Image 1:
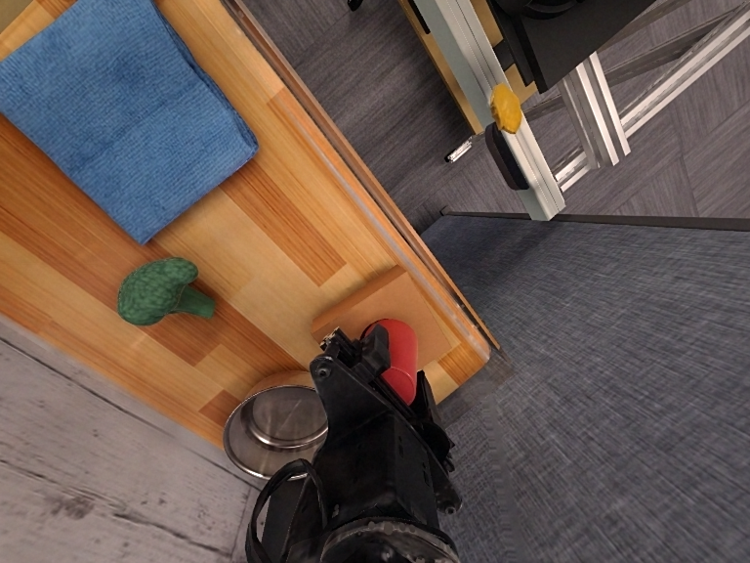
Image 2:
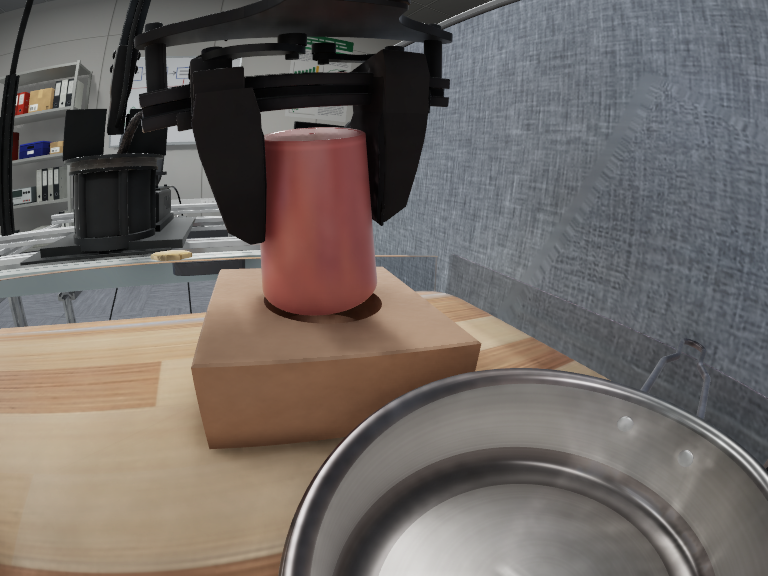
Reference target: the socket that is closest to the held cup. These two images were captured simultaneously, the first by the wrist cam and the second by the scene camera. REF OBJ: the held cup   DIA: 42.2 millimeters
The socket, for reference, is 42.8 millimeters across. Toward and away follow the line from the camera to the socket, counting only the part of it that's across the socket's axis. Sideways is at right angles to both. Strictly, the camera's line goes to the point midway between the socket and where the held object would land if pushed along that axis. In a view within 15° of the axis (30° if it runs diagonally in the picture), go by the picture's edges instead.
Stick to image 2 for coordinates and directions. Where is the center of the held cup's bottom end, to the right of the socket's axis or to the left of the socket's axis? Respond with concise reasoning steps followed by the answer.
Leading end at x=319, y=280, socket at x=322, y=299
Gap along the axis ≈ 5.8 mm
Pushed straight in, it lands at x=319, y=295
Its miss has a component of 4.0 px left
Scale that way ≈ 2.72 px/mm
Offset = 4.0 / 2.72 = 1.5 mm
Answer: Left
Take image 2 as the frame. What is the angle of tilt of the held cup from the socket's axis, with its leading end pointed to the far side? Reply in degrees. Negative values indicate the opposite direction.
+14
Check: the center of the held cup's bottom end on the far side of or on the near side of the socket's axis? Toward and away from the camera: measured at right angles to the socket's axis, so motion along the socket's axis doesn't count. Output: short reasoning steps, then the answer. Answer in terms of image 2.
Image 2: leading end at x=319, y=280, socket at x=322, y=299
Image 1: leading end at x=390, y=343, socket at x=385, y=343
Let g be the gap along the axis, d the offset away from image 2's camera, and s the offset to the right in image 2
s ≈ -1.5 mm
In image 2 it looks 6.6 mm out along the axis: 0.94 g + 0.35 d = 6.6
In image 1 it looks 3.5 mm across the axis (right is positive): 1.0 d - 0.02 s = 3.5
Solving: g = 5.7 mm, d = 3.5 mm
Answer: Far side
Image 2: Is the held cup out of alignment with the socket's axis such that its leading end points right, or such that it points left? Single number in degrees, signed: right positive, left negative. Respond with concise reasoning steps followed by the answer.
Leading end at x=319, y=280
50 mm back along its center line: x=312, y=142
If it were straight, that would be at x=327, y=141
The difference has a component of 14.0 px left
At about 3.07 px/mm, that's 14.0 / 3.07 = 4.6 mm
Its tail end leans asin(4.6 / 50) = 5° that way, so its leading end points right
Answer: +5
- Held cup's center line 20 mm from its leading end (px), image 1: x=389, y=358
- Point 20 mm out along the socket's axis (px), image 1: x=391, y=357
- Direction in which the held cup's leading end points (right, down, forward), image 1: [0.09, -0.28, 0.96]
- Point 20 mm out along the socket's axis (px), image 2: x=325, y=244
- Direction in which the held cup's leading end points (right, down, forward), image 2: [-0.03, 0.84, 0.54]
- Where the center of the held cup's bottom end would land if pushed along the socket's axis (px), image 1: x=388, y=340
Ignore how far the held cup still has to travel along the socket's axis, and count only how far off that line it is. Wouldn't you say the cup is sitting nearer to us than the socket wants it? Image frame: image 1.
Yes
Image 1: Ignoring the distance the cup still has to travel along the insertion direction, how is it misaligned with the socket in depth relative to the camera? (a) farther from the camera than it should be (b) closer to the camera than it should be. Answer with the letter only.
b
